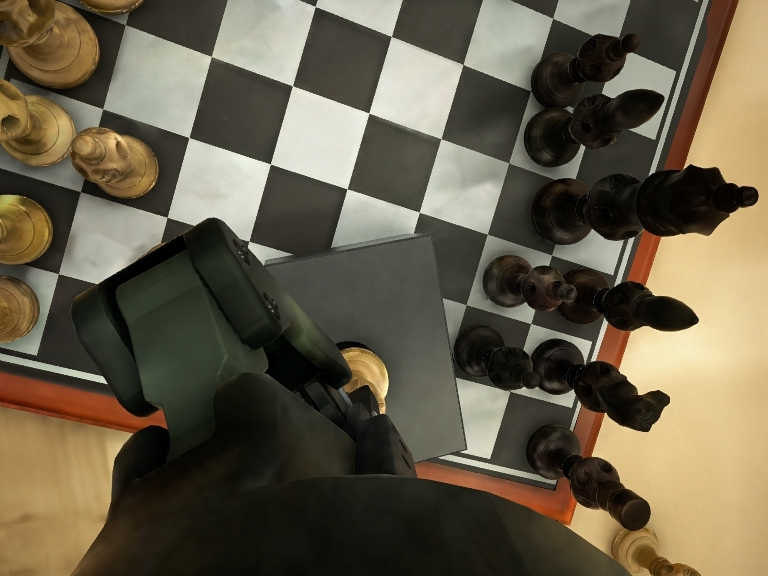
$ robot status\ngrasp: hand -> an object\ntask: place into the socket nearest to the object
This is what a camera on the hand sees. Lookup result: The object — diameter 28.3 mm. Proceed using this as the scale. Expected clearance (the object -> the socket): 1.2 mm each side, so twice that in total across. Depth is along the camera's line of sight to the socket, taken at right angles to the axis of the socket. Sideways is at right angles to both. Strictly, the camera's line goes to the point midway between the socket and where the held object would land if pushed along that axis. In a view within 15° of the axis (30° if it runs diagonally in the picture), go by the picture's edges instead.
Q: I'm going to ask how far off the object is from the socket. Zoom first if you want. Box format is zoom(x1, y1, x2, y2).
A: zoom(280, 310, 420, 450)
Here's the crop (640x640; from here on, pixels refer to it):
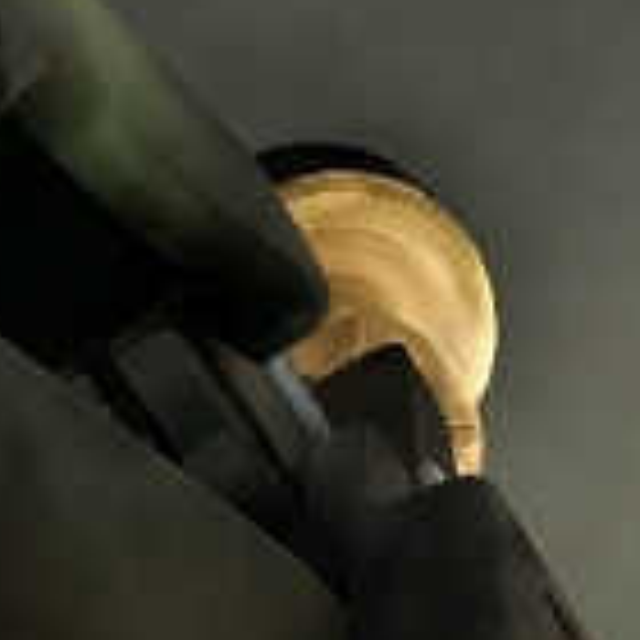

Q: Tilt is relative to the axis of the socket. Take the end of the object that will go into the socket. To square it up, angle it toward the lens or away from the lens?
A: Toward the lens

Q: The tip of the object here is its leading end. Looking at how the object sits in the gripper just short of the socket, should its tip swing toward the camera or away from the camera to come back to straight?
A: Its tip should swing 6° toward the camera.

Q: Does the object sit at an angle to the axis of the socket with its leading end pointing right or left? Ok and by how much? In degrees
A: Right, 6°

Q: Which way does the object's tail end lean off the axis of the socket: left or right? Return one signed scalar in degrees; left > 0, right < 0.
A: 6

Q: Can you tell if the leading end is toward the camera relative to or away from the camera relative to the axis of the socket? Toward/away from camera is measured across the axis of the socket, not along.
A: Away

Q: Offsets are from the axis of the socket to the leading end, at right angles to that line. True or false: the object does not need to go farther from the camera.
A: True

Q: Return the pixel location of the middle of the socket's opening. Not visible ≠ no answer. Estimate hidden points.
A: (309, 300)

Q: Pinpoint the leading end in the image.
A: (342, 317)

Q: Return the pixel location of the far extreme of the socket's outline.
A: (382, 436)

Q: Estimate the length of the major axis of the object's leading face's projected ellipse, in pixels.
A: 301 px

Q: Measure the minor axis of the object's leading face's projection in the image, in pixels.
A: 293 px

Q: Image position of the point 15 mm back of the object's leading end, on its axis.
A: (342, 355)

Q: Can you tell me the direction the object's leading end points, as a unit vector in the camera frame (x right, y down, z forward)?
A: [-0.05, -0.06, 1.00]

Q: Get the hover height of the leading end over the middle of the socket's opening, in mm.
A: 3.9 mm

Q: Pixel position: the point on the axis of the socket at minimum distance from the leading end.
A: (314, 311)

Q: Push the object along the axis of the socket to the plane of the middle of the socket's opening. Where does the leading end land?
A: (336, 306)

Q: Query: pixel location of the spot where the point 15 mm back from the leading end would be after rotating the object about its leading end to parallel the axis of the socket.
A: (366, 360)

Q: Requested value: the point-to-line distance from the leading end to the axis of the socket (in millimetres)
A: 2.7 mm
